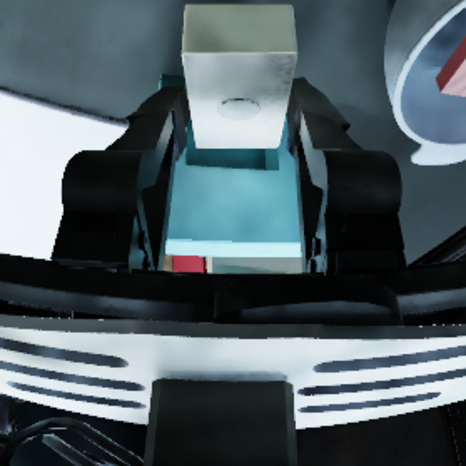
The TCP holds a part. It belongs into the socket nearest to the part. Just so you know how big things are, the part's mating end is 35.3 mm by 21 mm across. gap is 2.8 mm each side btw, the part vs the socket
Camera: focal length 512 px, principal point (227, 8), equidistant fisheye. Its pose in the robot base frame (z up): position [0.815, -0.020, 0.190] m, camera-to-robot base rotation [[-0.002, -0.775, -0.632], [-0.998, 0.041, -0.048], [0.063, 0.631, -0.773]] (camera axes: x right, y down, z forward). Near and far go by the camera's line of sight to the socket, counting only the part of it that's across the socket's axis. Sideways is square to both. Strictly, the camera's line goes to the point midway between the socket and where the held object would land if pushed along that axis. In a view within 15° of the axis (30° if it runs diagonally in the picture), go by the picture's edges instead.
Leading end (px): (237, 127)
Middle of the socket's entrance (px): (232, 140)
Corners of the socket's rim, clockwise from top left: (187, 109), (275, 117), (279, 170), (185, 165)
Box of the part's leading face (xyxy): [196, 106, 278, 148]
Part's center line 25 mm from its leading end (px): (238, 97)
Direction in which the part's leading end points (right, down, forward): [0.00, 0.65, 0.76]
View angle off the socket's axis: 28°
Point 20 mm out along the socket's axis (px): (243, 120)
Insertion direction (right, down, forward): [-0.21, 0.62, 0.75]
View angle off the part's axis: 27°
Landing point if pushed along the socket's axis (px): (233, 133)
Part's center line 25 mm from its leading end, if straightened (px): (251, 99)

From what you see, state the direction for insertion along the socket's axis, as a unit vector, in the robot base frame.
[-0.96, 0.20, -0.20]

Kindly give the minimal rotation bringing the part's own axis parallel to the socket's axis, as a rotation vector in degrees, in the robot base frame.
[2, -2, -12]

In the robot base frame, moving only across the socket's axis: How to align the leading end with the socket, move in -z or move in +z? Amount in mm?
3.3 mm +z

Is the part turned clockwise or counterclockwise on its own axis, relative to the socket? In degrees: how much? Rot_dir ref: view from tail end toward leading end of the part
1° clockwise

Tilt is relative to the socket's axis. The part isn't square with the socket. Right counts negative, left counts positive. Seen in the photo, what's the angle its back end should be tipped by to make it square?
-11°

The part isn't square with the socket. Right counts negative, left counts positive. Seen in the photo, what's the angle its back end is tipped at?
11°

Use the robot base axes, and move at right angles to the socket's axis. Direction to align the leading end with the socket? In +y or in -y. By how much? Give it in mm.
0.7 mm +y

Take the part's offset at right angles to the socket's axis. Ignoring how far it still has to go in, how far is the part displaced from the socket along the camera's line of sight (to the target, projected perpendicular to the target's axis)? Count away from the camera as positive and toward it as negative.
+3.3 mm

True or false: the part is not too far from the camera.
False
